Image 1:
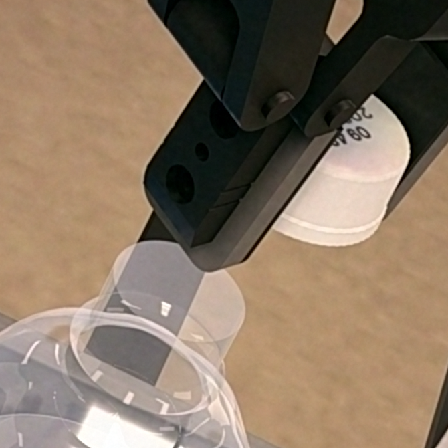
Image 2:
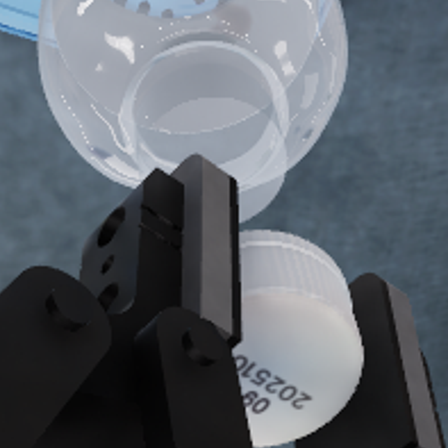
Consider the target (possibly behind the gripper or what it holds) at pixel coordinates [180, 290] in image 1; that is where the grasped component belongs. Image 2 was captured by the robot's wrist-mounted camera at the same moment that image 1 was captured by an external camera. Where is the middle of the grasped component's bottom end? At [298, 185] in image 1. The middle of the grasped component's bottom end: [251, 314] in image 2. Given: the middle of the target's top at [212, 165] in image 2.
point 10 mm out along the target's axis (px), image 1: [200, 250]
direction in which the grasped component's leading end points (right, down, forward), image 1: [-0.37, 0.69, 0.62]
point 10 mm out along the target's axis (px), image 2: [218, 196]
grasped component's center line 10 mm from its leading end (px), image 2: [260, 354]
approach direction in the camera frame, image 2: [-0.12, -0.60, 0.79]
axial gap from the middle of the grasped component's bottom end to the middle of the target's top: 28 mm
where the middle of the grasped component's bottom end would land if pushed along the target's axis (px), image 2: [233, 217]
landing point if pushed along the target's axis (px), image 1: [236, 300]
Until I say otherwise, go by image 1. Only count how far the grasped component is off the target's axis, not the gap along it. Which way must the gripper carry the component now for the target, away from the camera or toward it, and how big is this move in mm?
Toward the camera, 5 mm.
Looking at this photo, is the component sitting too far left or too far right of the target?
It's sitting too far right.
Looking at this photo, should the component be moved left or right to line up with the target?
It should be moved left.
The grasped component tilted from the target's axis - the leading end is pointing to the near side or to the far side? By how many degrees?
1° to the near side
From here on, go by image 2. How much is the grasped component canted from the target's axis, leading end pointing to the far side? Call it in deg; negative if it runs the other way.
1
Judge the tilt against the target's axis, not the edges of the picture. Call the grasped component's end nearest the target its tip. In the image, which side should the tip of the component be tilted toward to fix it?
Right
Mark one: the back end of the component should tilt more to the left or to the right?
left
